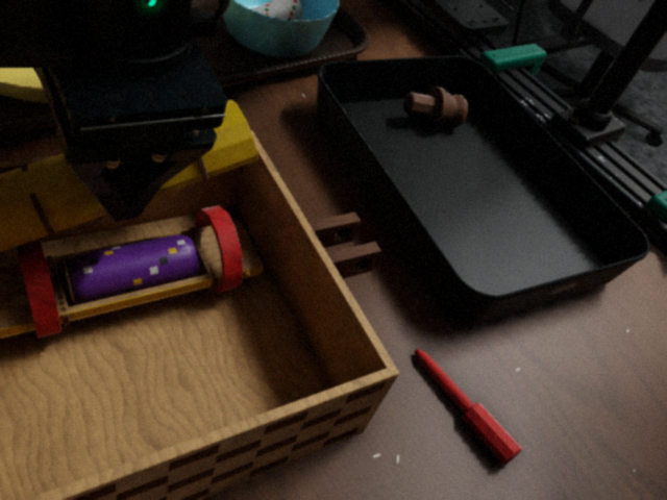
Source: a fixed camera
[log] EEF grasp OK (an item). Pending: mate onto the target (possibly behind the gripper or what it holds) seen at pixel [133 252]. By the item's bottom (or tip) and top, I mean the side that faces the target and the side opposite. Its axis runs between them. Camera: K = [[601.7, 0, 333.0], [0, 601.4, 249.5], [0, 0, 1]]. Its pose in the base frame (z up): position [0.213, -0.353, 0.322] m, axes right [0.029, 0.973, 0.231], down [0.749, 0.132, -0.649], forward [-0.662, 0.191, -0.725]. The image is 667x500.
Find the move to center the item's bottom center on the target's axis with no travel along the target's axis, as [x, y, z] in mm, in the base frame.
[25.9, 11.7, 0.0]
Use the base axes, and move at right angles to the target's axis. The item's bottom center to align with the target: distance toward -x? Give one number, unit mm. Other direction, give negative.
-25.9
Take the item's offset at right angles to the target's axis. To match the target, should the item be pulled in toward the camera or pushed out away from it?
Pulled in
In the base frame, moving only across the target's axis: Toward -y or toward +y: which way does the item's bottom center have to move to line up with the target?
+y
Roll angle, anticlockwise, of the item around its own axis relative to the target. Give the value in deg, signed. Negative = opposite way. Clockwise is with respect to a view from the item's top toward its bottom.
1
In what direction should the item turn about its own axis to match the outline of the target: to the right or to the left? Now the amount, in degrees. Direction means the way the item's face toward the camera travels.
Left, 1 degree
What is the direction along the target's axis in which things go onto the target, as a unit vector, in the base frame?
[0.00, 0.00, -1.00]
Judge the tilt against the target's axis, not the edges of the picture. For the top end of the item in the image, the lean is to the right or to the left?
left
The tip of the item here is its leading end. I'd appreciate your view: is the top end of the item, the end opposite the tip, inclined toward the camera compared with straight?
Yes
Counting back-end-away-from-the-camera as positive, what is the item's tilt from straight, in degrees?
-8 degrees
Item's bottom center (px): (119, 177)
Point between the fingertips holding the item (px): (115, 186)
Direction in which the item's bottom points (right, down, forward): [-0.05, 0.51, 0.86]
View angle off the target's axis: 40 degrees
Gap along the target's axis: 32.3 mm
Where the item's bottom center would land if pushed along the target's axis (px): (121, 217)
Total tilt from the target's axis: 15 degrees
